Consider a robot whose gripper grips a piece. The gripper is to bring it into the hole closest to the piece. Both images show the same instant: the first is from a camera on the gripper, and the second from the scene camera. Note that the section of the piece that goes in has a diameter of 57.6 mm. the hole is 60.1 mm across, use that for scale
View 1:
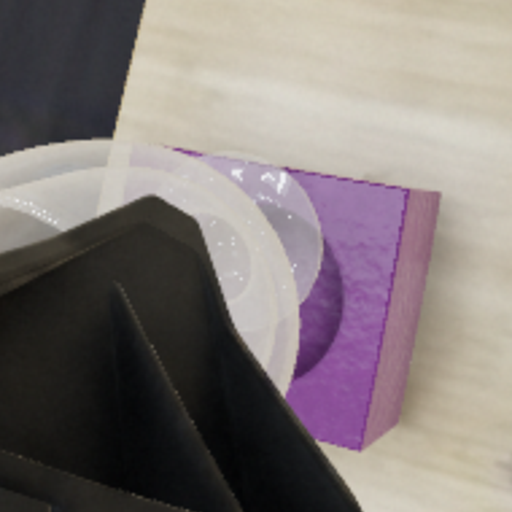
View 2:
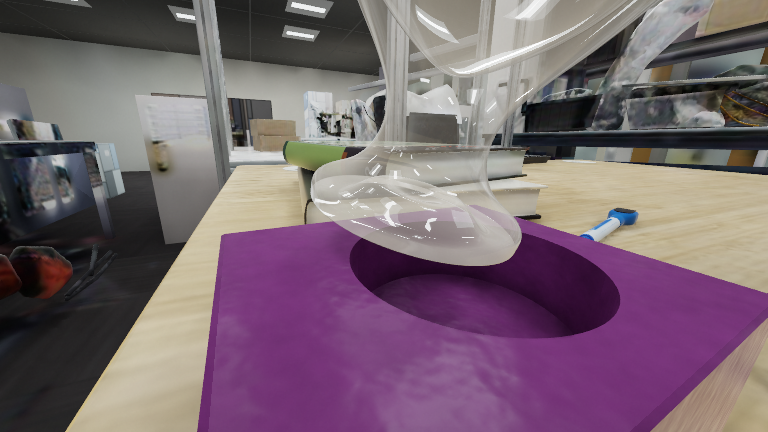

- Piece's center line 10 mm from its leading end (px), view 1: [223, 248]
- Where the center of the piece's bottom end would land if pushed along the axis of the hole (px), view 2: [410, 237]
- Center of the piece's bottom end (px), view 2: [412, 209]
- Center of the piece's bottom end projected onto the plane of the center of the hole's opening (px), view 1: [245, 240]

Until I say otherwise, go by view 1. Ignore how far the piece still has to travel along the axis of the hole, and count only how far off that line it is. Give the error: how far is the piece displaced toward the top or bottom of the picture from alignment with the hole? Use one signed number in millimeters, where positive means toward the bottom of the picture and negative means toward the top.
-18.0 mm

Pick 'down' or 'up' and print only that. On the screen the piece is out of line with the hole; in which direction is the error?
up
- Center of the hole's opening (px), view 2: [468, 255]
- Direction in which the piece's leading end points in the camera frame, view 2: [-0.25, 0.90, 0.35]

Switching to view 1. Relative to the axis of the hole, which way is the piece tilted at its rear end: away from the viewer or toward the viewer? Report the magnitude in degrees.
6 degrees toward

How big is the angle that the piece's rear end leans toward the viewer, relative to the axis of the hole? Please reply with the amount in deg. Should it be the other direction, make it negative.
+6
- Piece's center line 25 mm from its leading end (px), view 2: [440, 120]
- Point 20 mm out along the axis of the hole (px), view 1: [227, 300]
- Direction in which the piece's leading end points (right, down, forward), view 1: [0.30, -0.05, 0.95]
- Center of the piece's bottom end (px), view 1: [233, 241]
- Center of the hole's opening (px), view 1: [255, 295]
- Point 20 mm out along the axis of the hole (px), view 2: [477, 177]

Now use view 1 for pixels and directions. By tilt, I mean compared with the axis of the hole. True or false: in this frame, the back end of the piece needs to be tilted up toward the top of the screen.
True

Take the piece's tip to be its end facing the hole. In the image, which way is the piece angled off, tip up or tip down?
Tip up
